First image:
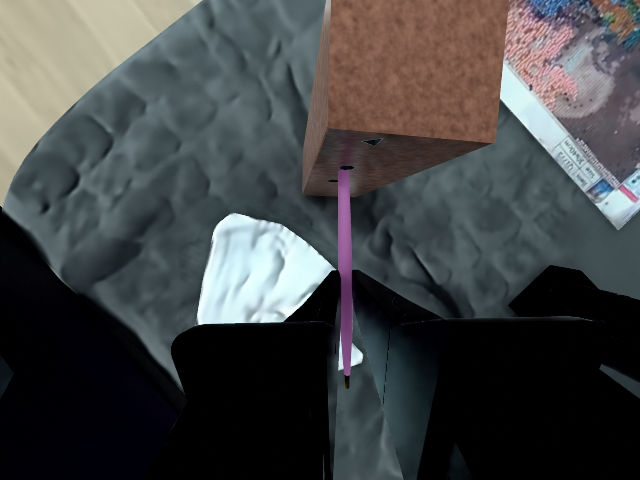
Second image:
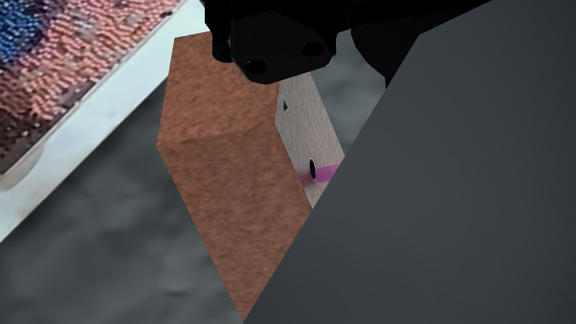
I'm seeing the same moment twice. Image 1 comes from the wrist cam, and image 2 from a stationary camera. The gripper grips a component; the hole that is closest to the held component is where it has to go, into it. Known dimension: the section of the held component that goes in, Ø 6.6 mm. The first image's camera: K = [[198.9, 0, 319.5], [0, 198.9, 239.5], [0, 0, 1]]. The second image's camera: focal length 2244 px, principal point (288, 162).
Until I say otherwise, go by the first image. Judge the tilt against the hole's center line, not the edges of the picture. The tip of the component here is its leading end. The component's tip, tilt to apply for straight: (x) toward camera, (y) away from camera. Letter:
y
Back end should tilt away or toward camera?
toward
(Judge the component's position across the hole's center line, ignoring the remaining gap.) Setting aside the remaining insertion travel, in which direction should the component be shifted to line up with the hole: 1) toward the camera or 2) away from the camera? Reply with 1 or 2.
1
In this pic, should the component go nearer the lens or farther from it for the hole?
Nearer
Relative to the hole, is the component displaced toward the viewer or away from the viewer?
Away from the viewer
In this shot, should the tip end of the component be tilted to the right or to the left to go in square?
It should be tilted to the right.
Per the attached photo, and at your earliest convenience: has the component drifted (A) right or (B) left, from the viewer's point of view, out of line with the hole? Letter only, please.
B
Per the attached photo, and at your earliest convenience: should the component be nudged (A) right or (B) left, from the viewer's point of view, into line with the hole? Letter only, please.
A
